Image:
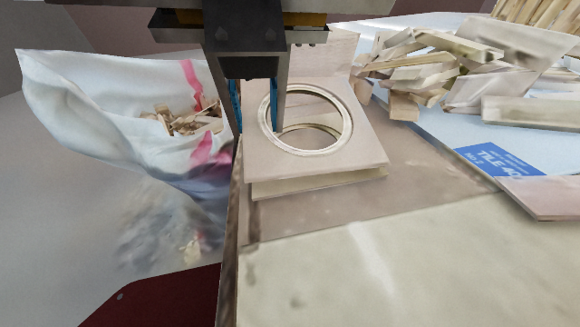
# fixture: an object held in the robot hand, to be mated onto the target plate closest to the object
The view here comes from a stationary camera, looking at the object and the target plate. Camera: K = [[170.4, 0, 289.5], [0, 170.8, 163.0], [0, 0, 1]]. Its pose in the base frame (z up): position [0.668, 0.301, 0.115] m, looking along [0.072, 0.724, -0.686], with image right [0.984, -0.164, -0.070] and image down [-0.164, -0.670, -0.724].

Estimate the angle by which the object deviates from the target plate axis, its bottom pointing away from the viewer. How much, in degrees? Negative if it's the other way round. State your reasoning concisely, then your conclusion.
Bottom at [305, 119]
10 mm back along its center line: [307, 111]
If it were straight, that would be at [305, 110]
The difference has a component of 1.3 px toward the viewer
At about 0.49 px/mm, that's 1.3 / 0.49 = 2.7 mm
Its top leans asin(2.7 / 10) = 16° that way, so its bottom points away from the viewer
Answer: 16

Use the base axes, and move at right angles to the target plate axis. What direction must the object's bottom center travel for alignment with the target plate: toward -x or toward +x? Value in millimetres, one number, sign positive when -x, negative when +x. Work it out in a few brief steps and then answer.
Move to the right ≈ 0.2 mm, along [0.97, -0.23, 0.00]
Move away from the viewer ≈ 0.9 mm, along [0.23, 0.97, 0.00]
x: 0.2 × 0.97 + 0.9 × 0.23 = 0.4 mm
Answer: -0.4

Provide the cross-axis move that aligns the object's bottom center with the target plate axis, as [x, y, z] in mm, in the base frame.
[0.4, 0.8, 0.0]

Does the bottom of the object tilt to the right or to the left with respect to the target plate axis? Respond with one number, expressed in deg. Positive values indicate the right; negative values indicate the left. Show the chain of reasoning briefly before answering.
Bottom at [305, 119]
10 mm back along its center line: [307, 111]
If it were straight, that would be at [305, 110]
The difference has a component of 1.8 px to the right
At about 1.05 px/mm, that's 1.8 / 1.05 = 1.7 mm
Its top leans asin(1.7 / 10) = 10° that way, so its bottom points to the left
Answer: -10

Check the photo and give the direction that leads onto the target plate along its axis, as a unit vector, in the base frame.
[0.00, 0.00, -1.00]

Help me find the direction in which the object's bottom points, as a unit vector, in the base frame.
[-0.11, 0.30, -0.95]

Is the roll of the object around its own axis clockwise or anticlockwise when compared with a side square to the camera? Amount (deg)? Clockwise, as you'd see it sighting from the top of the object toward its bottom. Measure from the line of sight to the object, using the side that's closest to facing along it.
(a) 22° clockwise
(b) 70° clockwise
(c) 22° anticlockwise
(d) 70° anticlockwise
c
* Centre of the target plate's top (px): [306, 144]
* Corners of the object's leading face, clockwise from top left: [240, 82], [343, 79], [388, 166], [245, 183]
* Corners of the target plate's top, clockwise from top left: [251, 124], [338, 111], [390, 174], [250, 199]
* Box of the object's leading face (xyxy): [240, 79, 388, 183]
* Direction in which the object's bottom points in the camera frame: [-0.09, 0.50, 0.86]
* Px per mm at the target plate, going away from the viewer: 0.5
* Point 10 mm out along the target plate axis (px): [305, 136]
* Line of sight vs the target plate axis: 53°
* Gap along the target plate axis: 31.5 mm
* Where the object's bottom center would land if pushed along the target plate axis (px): [305, 144]
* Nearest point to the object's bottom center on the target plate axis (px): [305, 119]
